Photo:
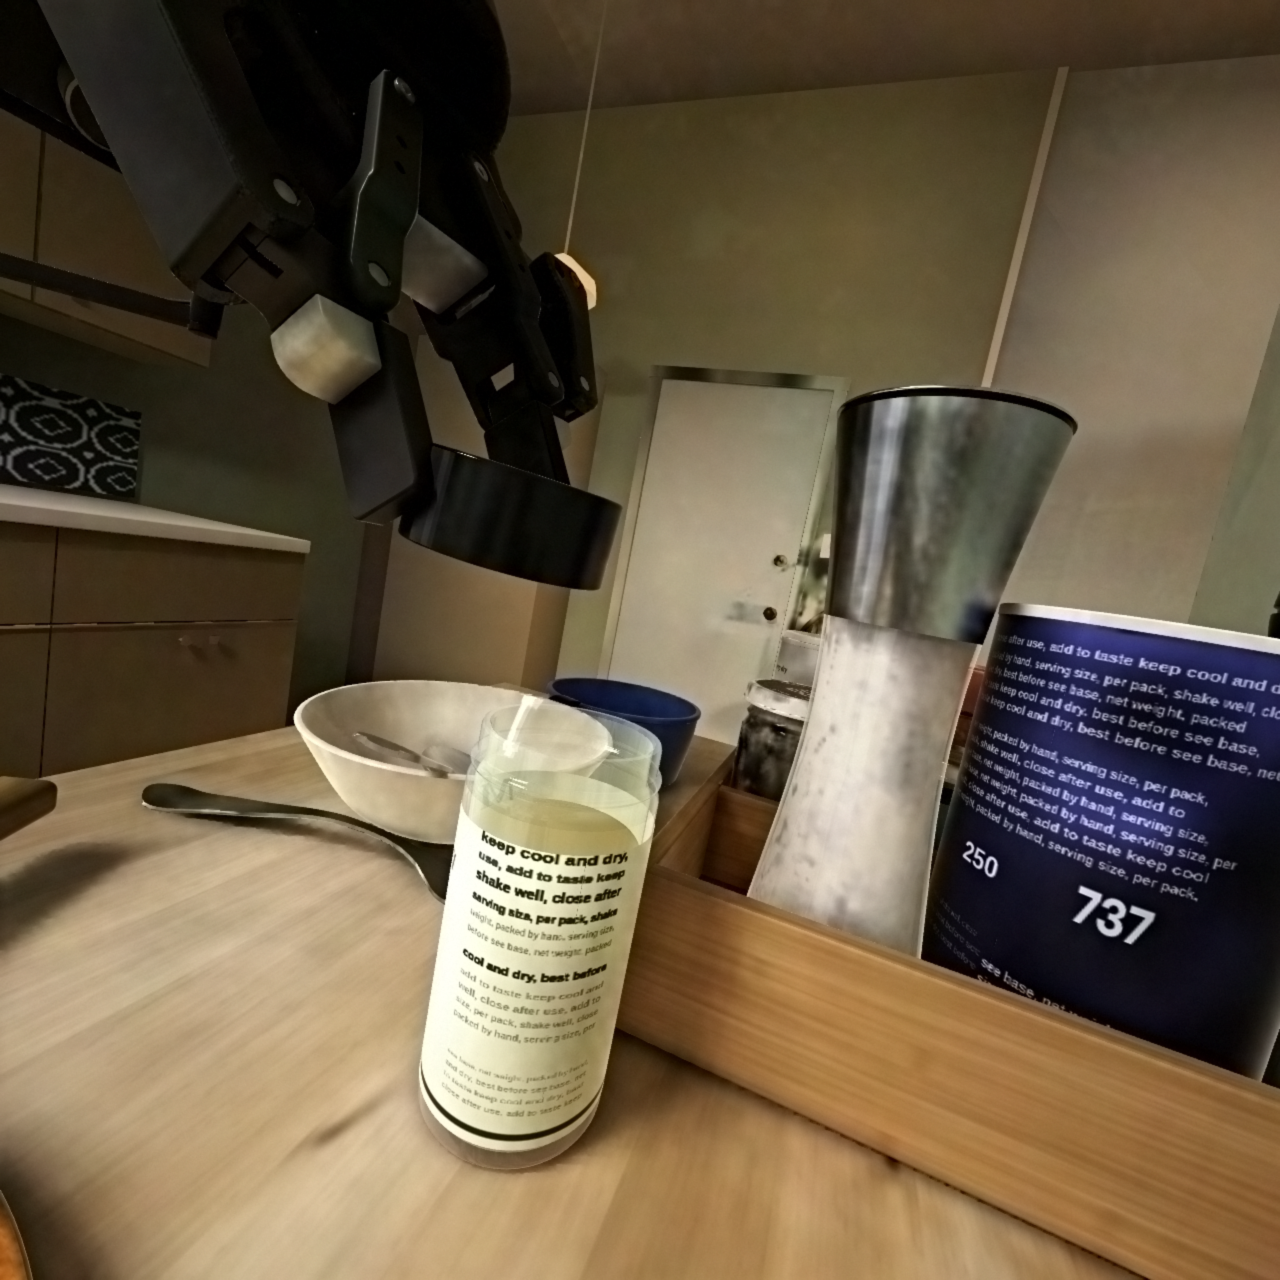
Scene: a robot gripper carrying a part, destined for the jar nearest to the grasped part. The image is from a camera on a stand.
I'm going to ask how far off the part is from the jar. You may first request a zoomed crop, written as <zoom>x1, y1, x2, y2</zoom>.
<zoom>160, 350, 820, 1010</zoom>
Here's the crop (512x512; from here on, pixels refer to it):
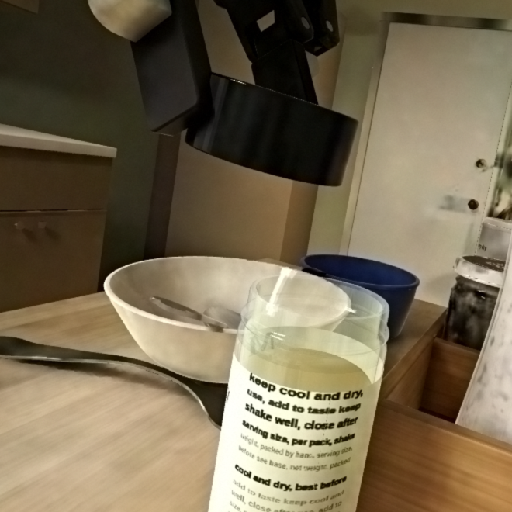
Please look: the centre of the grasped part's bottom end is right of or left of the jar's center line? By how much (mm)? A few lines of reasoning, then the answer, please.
Lower end at [266, 162], jar at [321, 294]
Gap along the axis ≈ 37.0 mm
Pushed straight on, it lands at [248, 276]
Its miss has a component of 74.6 px left
Scale that way ≈ 3.19 px/mm
Offset = 74.6 / 3.19 = 23.4 mm
=> Left, 23.4 mm
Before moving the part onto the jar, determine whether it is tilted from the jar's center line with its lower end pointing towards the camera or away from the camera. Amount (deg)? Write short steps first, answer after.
If it were straight, the part would be seen about 89° from end-on
It's seen about 83° from end-on
Its top leans 89 - 83 = 6° towards the camera, so its lower end points away from the camera
=> Away, 6 degrees
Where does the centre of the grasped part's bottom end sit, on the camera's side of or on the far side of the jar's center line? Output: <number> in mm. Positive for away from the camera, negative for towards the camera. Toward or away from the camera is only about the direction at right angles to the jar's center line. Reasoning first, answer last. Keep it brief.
Lower end at [266, 162], jar at [321, 294]
Gap along the axis ≈ 37.0 mm
Pushed straight on, it lands at [248, 276]
Its miss has a component of 7.4 px away from the camera
Scale that way ≈ 0.86 px/mm
Offset = 7.4 / 0.86 = 8.6 mm
=> 8.6
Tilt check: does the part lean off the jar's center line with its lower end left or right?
Left
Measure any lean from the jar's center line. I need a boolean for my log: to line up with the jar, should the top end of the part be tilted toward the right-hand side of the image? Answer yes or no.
no
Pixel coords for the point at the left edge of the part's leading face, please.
[187, 139]
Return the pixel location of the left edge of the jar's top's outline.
[249, 284]
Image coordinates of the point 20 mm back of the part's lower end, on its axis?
[283, 99]
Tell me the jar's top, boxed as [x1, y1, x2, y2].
[250, 274, 389, 319]
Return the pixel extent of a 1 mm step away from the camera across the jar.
0.9
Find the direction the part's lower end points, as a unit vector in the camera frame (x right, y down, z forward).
[-0.30, 0.94, 0.18]
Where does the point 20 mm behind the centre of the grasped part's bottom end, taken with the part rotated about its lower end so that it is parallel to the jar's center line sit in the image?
[277, 98]
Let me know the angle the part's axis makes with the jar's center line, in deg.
8 degrees
